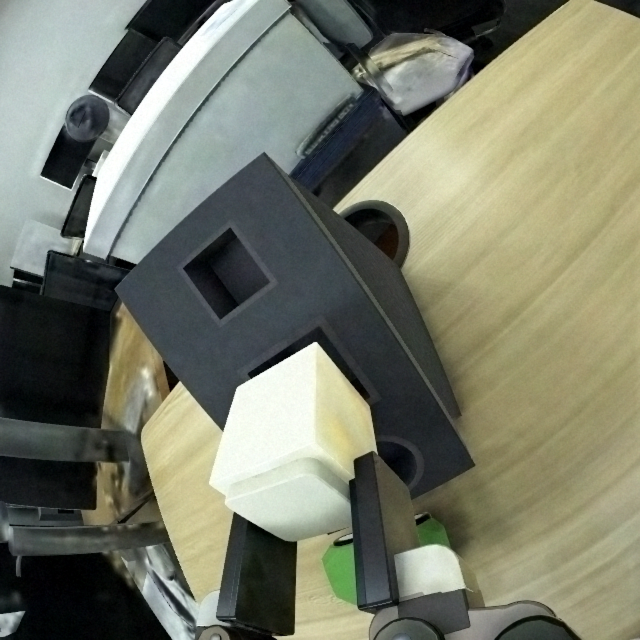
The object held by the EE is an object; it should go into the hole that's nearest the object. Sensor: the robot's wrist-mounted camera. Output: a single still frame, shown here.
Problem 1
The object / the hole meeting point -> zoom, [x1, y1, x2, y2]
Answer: [190, 260, 530, 600]
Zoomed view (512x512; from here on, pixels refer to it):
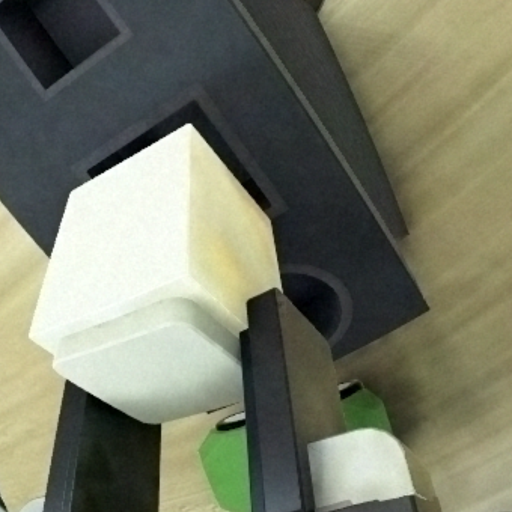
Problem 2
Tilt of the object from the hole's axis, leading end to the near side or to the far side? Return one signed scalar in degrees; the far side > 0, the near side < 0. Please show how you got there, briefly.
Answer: Leading end at (171, 207)
30 mm back along its center line: (165, 319)
If it were straight, that would be at (151, 292)
The difference has a component of 26.4 px to the far side
At about 4.34 px/mm, that's 26.4 / 4.34 = 6.1 mm
Its rear end leans asin(6.1 / 30) = 12° that way, so its leading end points to the near side
Answer: -12
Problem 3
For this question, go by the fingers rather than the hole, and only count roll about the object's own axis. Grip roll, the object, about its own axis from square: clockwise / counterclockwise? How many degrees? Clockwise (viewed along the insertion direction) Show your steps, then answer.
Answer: Across its leading end, its midline runs from (116, 235) to (233, 175)
Square in the fingers, that would run from (116, 235) to (234, 175)
So it's rolled about 0°
Answer: 0 degrees
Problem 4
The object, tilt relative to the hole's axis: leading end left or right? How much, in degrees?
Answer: Left, 7 degrees
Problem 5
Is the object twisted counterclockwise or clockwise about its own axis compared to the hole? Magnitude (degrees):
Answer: Clockwise, 1 degree
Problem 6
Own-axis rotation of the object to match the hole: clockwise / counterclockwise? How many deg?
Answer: Counterclockwise, 1 degree
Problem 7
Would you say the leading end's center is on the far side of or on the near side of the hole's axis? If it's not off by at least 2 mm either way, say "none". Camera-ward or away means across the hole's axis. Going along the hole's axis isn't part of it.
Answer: Near side
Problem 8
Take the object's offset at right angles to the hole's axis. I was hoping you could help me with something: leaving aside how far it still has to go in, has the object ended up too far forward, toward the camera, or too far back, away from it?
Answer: forward
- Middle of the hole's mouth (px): (178, 189)
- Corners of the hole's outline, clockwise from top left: (85, 171), (194, 98), (272, 205), (165, 266)
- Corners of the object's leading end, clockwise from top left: (70, 191), (190, 121), (271, 220), (158, 273)
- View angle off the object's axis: 42 degrees
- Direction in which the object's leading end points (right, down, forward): [0.00, -0.47, 0.88]
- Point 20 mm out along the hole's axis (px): (170, 227)
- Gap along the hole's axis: 24.7 mm
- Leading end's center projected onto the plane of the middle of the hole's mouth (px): (182, 162)
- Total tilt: 13 degrees
